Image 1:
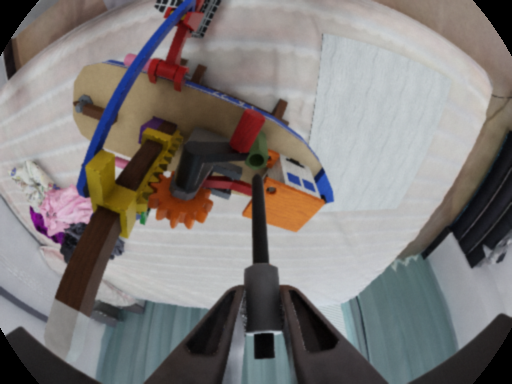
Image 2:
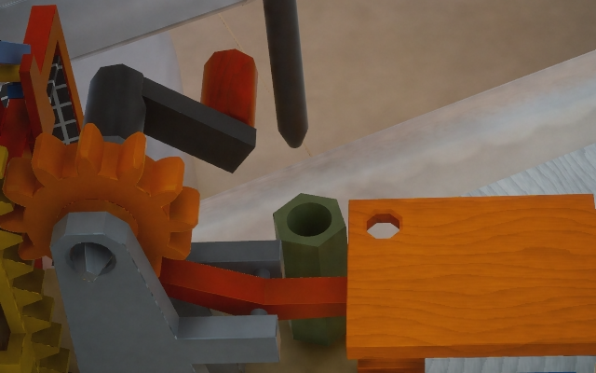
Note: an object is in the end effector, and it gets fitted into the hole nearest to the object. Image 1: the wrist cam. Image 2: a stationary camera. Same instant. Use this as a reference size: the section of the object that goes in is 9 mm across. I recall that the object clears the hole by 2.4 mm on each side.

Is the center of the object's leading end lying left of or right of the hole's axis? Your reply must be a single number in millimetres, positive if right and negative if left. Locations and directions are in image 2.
-2
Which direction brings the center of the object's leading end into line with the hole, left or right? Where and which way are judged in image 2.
right
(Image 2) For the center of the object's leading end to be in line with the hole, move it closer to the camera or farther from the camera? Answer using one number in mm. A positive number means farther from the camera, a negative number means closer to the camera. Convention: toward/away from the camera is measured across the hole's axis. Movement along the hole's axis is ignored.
-4
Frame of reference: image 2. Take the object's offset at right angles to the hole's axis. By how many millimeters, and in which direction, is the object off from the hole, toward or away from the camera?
4 mm away from the camera
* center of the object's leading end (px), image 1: (257, 175)
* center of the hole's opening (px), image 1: (256, 160)
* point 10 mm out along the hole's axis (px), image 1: (256, 166)
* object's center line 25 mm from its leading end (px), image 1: (258, 196)
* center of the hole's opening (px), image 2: (309, 219)
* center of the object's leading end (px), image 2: (295, 143)
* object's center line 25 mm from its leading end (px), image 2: (288, 80)
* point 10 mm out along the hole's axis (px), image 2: (306, 197)
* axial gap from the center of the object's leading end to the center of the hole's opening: 29 mm
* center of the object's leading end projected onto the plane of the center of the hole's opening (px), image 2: (302, 209)
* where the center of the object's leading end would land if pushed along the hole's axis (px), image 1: (256, 156)
